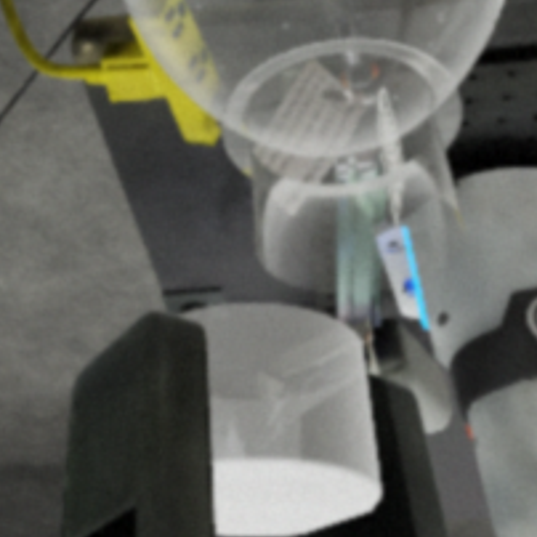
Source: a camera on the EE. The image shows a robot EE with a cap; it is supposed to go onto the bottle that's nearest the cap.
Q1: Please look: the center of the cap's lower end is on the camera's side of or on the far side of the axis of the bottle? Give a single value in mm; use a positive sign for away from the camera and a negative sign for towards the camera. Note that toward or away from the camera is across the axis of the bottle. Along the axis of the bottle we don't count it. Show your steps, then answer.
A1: Leading end at [250, 356], bottle at [341, 132]
Gap along the axis ≈ 24.4 mm
Pushed straight on, it lands at [240, 199]
Its miss has a component of 56.8 px away from the camera
Scale that way ≈ 3.99 px/mm
Offset = 56.8 / 3.99 = 14.2 mm
Final answer: +14.2

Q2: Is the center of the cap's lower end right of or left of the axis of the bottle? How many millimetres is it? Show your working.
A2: Leading end at [250, 356], bottle at [341, 132]
Gap along the axis ≈ 24.4 mm
Pushed straight on, it lands at [240, 199]
Its miss has a component of 107.2 px left
Scale that way ≈ 6.91 px/mm
Offset = 107.2 / 6.91 = 15.5 mm
Final answer: 15.5 mm left

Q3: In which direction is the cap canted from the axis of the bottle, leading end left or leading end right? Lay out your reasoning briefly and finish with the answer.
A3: Leading end at [250, 356]
10 mm back along its center line: [252, 434]
If it were straight, that would be at [255, 434]
The difference has a component of 2.2 px left
At about 8.05 px/mm, that's 2.2 / 8.05 = 0.3 mm
Its back end leans asin(0.3 / 10) = 2° that way, so its leading end points right
Final answer: Right

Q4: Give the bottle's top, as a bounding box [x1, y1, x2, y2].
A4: [224, 52, 463, 198]

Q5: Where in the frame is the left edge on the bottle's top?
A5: [222, 144]

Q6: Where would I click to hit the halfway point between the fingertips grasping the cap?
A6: [246, 378]

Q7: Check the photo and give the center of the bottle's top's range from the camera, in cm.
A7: 12.0 cm

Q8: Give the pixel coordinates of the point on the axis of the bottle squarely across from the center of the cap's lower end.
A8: [369, 296]
